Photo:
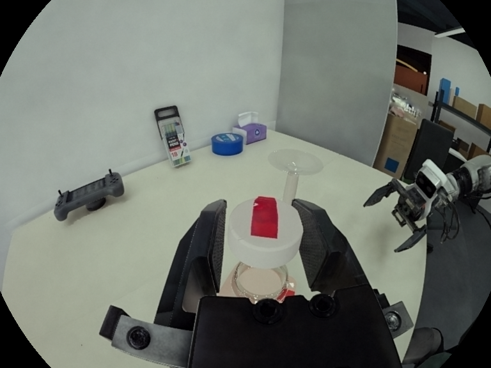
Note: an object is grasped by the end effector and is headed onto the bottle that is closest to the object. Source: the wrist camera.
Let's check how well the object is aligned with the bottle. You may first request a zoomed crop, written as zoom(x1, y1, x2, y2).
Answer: zoom(200, 170, 360, 330)
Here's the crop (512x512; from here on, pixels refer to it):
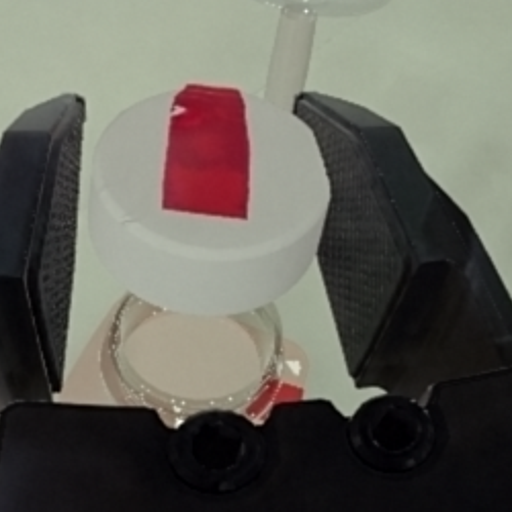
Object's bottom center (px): (205, 216)
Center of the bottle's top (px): (198, 327)
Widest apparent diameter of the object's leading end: 232 px
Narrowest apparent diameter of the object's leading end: 177 px
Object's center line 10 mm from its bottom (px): (211, 177)
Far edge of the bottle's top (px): (210, 261)
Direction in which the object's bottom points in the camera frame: [-0.02, 0.83, 0.56]
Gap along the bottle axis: 30.1 mm
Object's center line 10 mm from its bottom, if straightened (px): (211, 177)
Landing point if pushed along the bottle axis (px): (191, 306)
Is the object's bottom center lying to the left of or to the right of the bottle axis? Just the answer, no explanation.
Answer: Left
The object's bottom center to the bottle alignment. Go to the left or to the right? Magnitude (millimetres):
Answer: Right, 2.3 mm
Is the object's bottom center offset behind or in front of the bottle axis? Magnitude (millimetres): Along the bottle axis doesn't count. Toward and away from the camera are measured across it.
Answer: Behind, 5.0 mm
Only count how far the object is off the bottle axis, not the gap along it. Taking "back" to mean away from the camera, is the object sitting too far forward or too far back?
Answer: too far back
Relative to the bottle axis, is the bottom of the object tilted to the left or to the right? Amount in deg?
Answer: 0°
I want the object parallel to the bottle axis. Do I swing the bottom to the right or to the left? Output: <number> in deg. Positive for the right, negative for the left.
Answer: 0
